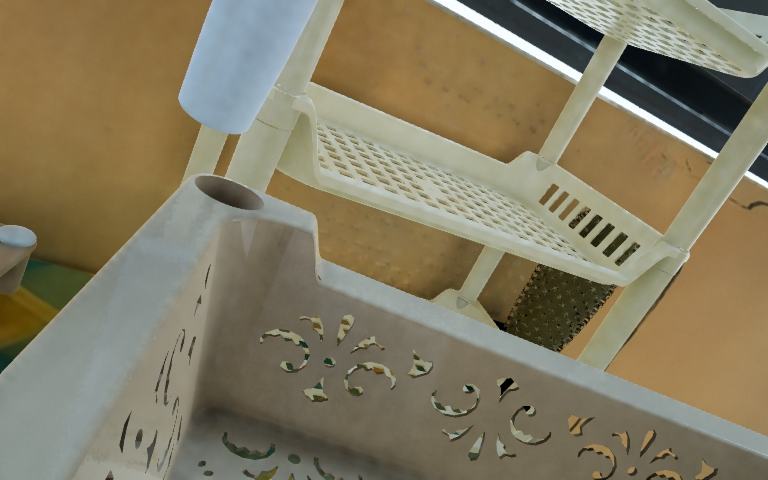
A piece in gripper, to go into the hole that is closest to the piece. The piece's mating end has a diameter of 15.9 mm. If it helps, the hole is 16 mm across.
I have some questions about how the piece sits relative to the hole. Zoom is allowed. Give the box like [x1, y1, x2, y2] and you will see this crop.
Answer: [40, 0, 420, 380]
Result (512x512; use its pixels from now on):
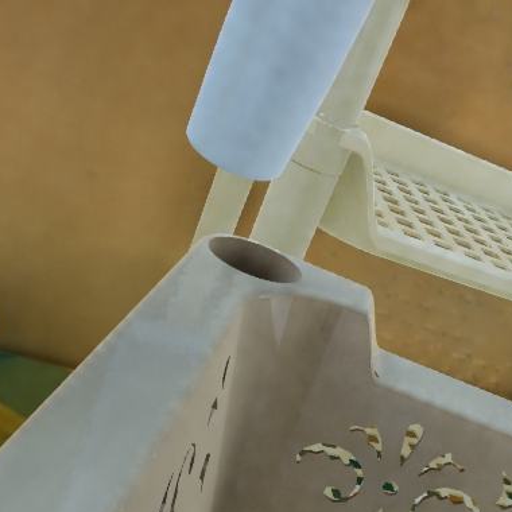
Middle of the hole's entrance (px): (256, 259)
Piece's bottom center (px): (234, 152)
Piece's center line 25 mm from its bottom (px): (302, 3)
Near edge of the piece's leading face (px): (224, 171)
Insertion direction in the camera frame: [-0.43, 0.85, 0.31]
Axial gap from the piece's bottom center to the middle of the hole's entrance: 17 mm
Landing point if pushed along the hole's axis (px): (198, 248)

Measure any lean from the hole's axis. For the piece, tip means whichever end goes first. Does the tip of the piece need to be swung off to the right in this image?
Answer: Yes.

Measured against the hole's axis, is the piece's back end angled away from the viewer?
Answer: No

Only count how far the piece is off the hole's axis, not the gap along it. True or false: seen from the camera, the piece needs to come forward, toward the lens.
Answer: False

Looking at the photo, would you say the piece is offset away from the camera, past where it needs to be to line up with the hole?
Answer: No
